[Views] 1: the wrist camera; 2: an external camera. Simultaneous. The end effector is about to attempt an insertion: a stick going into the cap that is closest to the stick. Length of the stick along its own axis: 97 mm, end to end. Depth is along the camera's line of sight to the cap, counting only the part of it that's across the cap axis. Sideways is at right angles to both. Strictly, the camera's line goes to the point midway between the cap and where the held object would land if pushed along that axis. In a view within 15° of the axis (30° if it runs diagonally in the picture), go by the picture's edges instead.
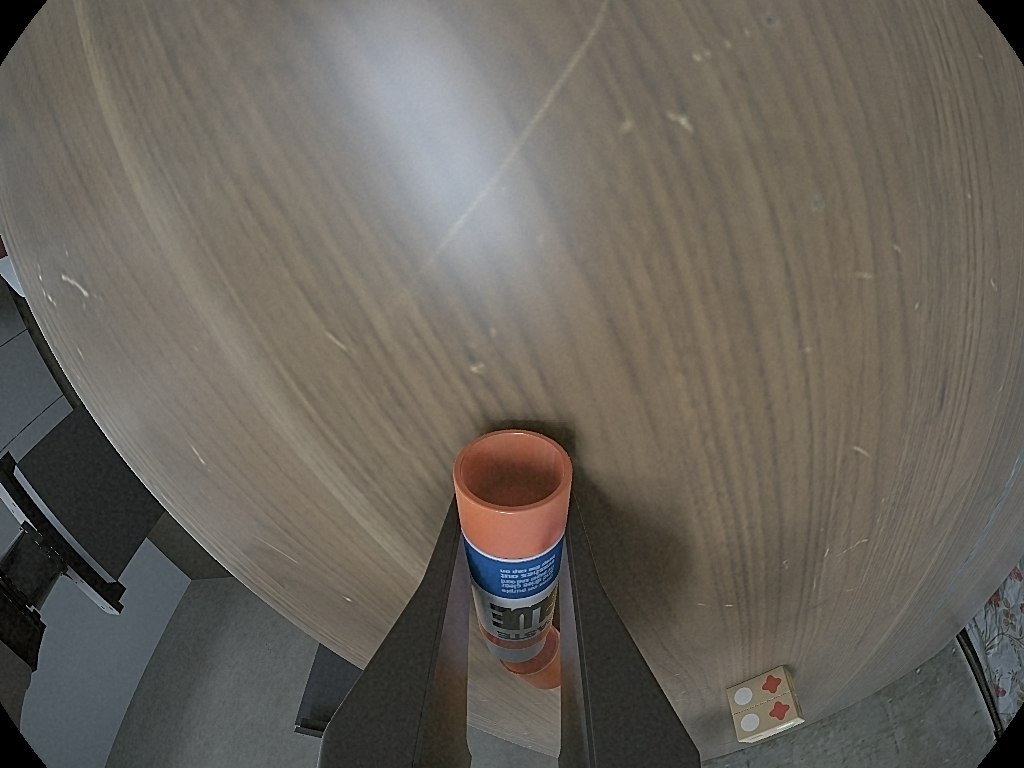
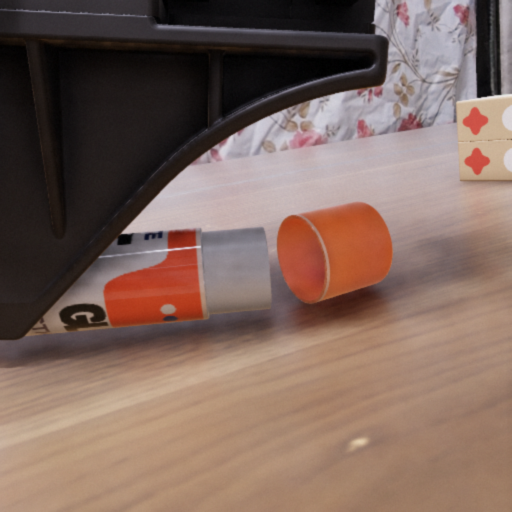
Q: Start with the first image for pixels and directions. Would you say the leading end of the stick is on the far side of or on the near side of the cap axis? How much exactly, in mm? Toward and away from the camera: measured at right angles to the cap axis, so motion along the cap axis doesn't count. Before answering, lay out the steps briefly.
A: The first image: leading end at [515, 635], cap at [527, 645]
The second image: leading end at [266, 267], cap at [300, 259]
Let g be the gap along the axis, d the offset away from the first image's camera, and s the offset to the right in the first image
s ≈ -0.2 mm
In the first image it looks 6.3 mm out along the axis: 0.55 g + 0.84 d = 6.3
In the second image it looks 10.0 mm out along the axis: 0.86 g - 0.22 d + 0.45 s = 10.0
Solving: g = 11.7 mm, d = -0.2 mm
Answer: 0.2 mm to the near side
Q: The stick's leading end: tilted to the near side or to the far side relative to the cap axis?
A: far side
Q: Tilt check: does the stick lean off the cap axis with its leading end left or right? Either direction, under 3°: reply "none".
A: left
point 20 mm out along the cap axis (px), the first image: [506, 626]
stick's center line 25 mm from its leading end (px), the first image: [515, 609]
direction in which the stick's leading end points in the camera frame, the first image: [0.01, 0.84, 0.54]
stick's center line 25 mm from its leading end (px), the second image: [180, 275]
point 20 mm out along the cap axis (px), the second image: [241, 275]
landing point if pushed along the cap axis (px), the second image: [300, 258]
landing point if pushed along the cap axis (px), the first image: [527, 646]
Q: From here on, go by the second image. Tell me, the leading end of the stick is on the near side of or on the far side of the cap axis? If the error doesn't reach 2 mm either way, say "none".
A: none
